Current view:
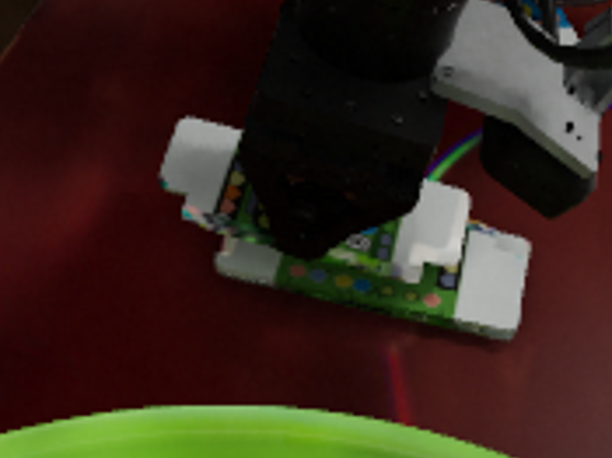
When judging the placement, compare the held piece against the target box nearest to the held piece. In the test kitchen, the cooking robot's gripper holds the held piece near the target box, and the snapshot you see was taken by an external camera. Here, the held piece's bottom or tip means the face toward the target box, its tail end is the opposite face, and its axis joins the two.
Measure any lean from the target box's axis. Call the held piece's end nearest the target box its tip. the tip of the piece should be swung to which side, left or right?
right
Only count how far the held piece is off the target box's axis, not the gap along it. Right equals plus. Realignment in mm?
29.9 mm
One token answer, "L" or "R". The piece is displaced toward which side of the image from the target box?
L
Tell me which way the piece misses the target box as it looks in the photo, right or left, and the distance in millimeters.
Left, 29.9 millimeters
